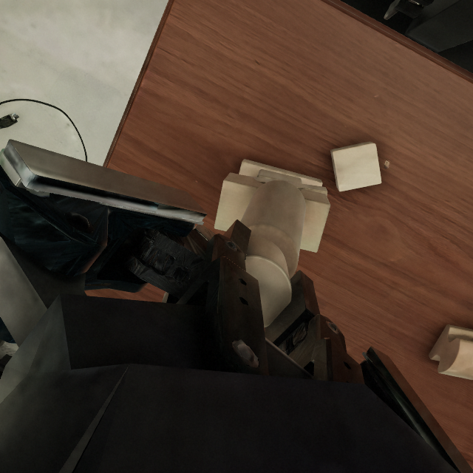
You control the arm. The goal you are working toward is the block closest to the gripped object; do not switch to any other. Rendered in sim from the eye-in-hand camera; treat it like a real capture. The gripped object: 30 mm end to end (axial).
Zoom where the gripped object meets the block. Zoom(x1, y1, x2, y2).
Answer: zoom(180, 170, 360, 350)
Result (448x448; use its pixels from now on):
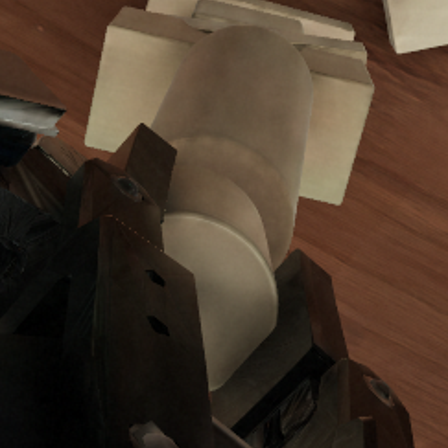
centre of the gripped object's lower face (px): (181, 244)
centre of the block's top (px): (203, 222)
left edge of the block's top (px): (115, 206)
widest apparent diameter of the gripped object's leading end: 168 px
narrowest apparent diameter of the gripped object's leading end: 157 px
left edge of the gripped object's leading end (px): (98, 229)
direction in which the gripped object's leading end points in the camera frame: [0.05, -0.23, 0.97]
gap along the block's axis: 4.7 mm
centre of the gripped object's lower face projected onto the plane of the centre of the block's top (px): (183, 234)
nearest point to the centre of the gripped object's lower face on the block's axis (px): (202, 232)
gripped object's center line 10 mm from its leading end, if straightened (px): (176, 266)

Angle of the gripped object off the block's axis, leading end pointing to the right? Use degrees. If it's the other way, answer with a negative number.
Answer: -3

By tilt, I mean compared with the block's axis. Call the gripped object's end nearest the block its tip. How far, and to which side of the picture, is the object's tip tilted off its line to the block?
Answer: 3° to the left

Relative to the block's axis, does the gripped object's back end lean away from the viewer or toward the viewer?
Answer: toward

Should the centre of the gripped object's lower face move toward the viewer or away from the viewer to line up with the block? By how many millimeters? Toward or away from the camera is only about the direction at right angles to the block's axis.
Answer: toward, 2.9 mm

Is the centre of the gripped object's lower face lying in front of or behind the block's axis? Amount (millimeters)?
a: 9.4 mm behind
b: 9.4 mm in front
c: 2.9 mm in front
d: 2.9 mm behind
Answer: d
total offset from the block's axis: 4.3 mm
